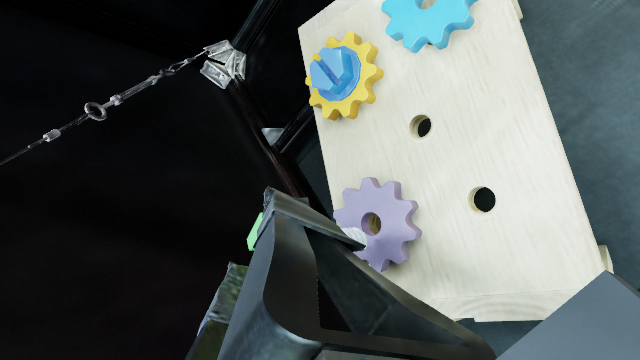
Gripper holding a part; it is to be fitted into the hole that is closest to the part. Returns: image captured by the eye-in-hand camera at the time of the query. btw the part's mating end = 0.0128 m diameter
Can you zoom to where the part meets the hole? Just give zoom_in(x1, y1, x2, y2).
zoom_in(320, 190, 420, 290)
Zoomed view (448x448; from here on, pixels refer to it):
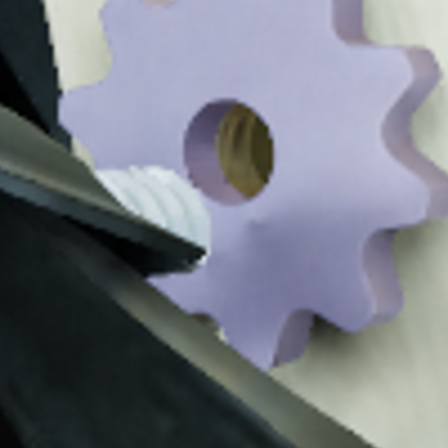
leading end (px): (178, 224)
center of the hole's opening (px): (227, 152)
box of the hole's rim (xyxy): [182, 99, 273, 205]
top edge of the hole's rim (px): (218, 99)
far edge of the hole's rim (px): (182, 159)
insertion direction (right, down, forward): [0.63, 0.04, 0.78]
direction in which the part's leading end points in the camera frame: [0.68, 0.08, 0.73]
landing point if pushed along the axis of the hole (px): (269, 208)

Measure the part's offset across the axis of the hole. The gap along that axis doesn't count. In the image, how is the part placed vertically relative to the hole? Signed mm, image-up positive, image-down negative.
-7.6 mm

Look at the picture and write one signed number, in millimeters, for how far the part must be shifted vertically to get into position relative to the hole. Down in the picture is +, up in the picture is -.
-7.6 mm

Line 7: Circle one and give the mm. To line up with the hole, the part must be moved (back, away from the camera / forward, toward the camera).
Back, away from the camera, 4.6 mm

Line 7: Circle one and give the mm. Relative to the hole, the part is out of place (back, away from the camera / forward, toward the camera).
Forward, toward the camera, 4.6 mm
